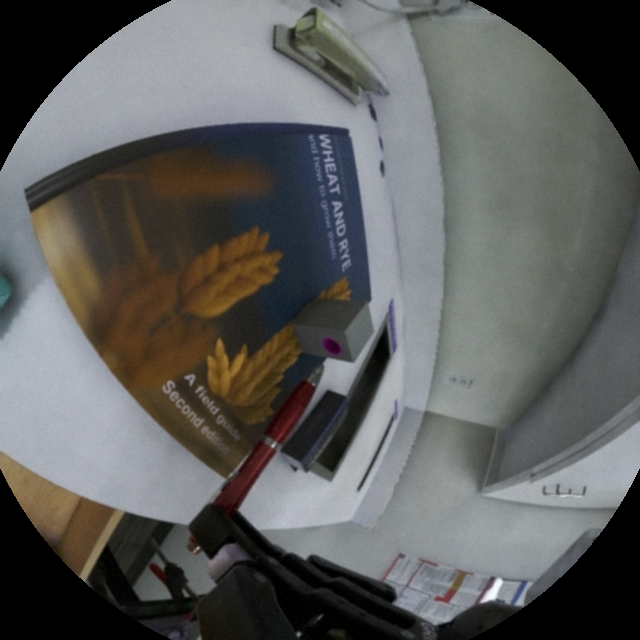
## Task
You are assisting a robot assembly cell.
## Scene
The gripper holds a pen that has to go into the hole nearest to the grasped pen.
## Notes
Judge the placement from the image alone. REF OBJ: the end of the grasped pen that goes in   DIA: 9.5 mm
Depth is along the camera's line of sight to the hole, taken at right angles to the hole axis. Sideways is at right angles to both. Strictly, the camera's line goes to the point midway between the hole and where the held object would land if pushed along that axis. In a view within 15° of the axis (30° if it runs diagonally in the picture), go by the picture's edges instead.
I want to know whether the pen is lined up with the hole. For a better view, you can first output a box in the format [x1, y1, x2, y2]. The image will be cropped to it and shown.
[280, 330, 380, 430]
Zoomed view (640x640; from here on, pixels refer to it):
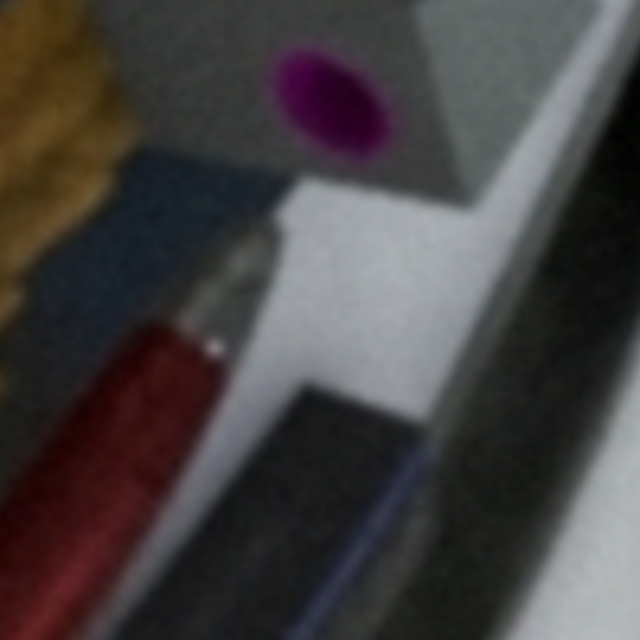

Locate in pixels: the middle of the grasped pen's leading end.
(269, 222)

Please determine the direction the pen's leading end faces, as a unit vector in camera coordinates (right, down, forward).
[0.50, -0.68, 0.54]

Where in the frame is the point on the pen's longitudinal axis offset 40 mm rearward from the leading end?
(34, 578)

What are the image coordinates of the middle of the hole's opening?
(332, 105)

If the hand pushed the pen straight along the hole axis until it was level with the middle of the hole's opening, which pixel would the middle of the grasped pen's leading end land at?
(349, 118)

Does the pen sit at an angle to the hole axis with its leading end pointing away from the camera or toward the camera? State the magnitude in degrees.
toward, 8 deg

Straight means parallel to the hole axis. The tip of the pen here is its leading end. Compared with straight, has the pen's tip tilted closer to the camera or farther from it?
Closer to the camera.

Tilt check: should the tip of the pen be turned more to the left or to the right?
right

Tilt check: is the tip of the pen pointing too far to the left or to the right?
left
